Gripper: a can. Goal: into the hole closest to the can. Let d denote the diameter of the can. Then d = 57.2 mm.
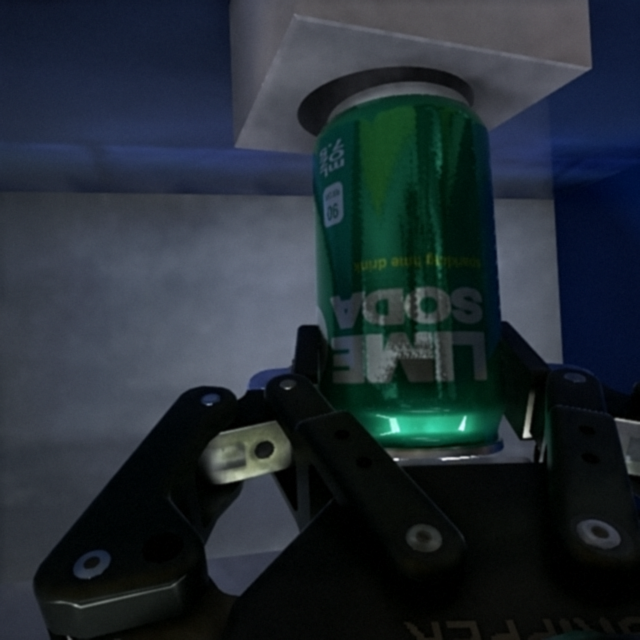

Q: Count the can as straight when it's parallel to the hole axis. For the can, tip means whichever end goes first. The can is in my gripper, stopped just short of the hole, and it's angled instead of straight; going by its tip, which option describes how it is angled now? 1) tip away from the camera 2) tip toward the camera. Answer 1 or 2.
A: 1

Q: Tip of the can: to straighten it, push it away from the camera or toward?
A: Toward

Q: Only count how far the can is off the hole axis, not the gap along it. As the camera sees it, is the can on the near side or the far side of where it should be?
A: the near side

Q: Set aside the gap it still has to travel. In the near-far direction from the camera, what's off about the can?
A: It's too near the camera.
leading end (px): (397, 121)
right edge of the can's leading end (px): (470, 113)
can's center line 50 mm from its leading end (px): (403, 268)
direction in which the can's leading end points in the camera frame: [-0.03, -0.99, 0.11]
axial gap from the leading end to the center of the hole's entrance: 5 mm
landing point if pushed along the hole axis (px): (396, 107)
